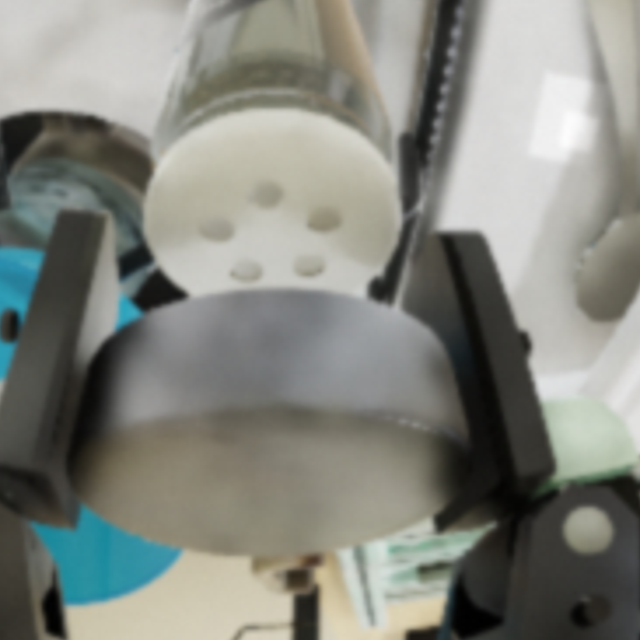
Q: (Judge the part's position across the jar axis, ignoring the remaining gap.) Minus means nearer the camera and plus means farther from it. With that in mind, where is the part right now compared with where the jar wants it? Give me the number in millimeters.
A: +2 mm
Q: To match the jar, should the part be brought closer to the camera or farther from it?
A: Closer
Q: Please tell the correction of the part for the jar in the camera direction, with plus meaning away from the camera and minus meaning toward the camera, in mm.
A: -2 mm
